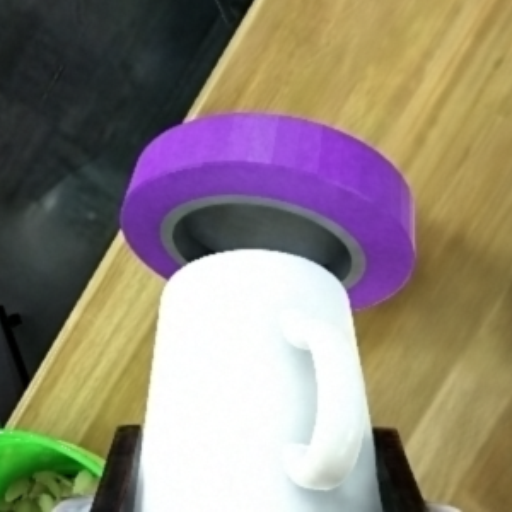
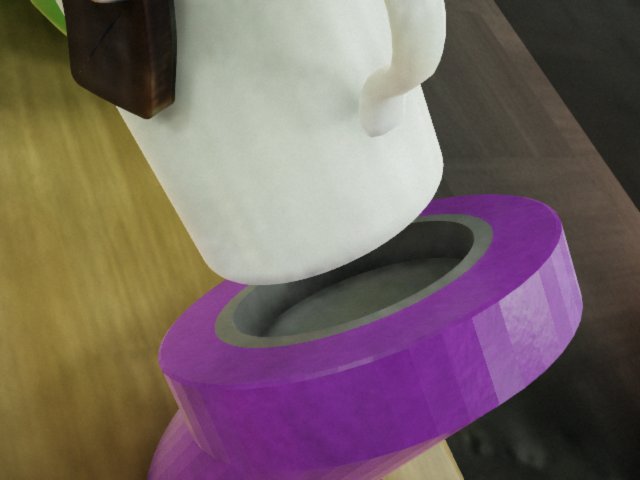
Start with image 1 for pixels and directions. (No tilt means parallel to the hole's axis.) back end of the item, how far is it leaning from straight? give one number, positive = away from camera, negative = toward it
-6°
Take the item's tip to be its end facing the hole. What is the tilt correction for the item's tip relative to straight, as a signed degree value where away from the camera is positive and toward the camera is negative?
-6°
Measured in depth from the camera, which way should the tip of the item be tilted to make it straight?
Toward the camera
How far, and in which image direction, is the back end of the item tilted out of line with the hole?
10° to the right
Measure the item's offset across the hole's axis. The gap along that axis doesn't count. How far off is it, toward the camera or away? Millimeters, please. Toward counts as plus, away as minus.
-0.9 mm
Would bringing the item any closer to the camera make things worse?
No
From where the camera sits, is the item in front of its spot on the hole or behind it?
behind
